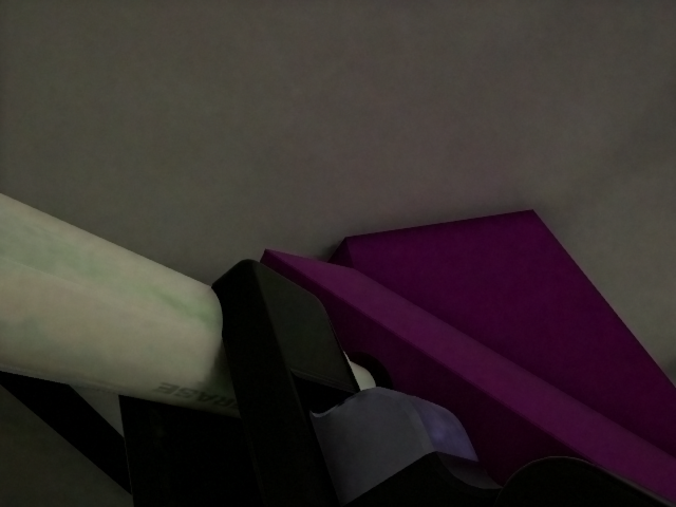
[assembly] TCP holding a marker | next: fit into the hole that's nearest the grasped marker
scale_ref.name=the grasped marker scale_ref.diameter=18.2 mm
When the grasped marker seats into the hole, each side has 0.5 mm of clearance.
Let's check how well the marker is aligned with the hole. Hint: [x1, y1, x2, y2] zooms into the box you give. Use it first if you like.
[50, 137, 420, 507]
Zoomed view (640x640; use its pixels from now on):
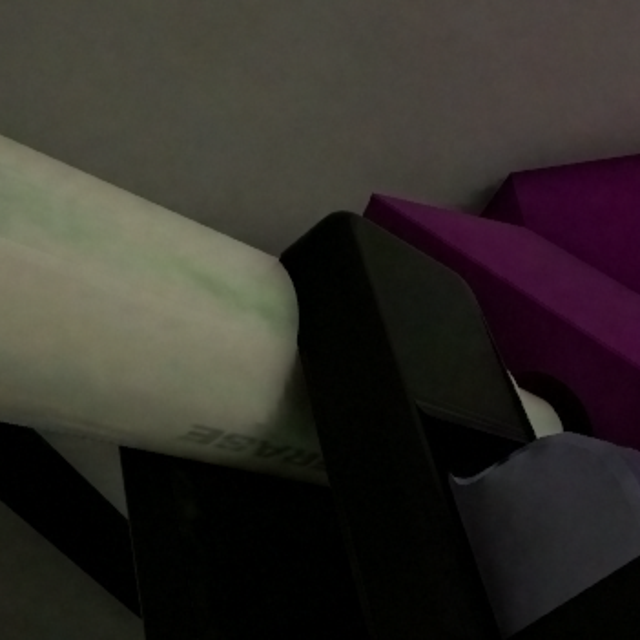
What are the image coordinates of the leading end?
(522,447)
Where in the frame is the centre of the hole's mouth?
(529,446)
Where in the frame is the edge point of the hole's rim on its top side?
(520,371)
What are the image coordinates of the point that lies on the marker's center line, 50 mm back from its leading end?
(220,350)
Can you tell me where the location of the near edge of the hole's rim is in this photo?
(594,438)
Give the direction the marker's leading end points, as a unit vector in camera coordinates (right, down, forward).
[0.53, 0.37, 0.76]
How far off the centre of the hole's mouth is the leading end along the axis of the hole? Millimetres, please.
2 mm
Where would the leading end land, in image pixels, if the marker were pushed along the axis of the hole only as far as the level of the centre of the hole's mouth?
(532,446)
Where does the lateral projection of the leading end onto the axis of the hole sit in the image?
(520,447)
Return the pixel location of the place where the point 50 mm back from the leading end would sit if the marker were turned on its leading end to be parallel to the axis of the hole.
(189,490)
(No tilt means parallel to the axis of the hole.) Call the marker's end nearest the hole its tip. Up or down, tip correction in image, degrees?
Up 13°
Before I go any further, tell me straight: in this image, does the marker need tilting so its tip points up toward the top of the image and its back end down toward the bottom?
Yes
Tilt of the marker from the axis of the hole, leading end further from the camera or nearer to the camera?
further
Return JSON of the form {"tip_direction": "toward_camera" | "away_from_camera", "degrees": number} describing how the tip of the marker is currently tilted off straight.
{"tip_direction": "away_from_camera", "degrees": 4}
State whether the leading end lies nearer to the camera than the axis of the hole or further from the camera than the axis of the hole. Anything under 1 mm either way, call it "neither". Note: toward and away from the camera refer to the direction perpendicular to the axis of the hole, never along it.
neither
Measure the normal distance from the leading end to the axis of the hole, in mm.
0 mm
